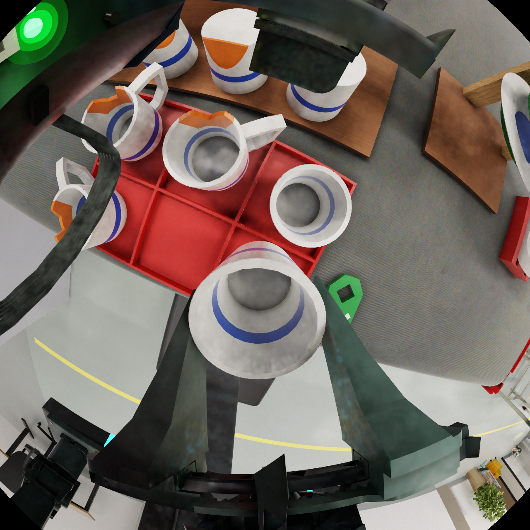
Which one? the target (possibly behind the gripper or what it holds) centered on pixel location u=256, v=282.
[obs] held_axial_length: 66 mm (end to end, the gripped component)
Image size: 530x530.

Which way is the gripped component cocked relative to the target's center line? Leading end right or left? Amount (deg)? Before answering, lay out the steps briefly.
Leading end at [259, 275]
50 mm back along its center line: [257, 309]
If it were straight, that would be at [259, 310]
The difference has a component of 1.5 px left
At about 2.33 px/mm, that's 1.5 / 2.33 = 0.6 mm
Its back end leans asin(0.6 / 50) = 1° that way, so its leading end points right
=> Right, 1 degree
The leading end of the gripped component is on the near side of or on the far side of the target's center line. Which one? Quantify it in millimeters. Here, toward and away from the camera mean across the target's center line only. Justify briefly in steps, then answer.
Leading end at [259, 275], target at [256, 282]
Gap along the axis ≈ 57.1 mm
Pushed straight in, it lands at [259, 255]
Its miss has a component of 26.5 px to the near side
Scale that way ≈ 1.1 px/mm
Offset = 26.5 / 1.1 = 24.1 mm
=> Near side, 24.1 mm
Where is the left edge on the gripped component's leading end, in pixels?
[224, 274]
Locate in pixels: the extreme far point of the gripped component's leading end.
[258, 307]
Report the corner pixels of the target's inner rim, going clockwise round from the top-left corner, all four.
[235, 225], [313, 262], [275, 331], [202, 300]
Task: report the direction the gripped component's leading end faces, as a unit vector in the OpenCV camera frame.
[-0.01, -0.25, 0.97]
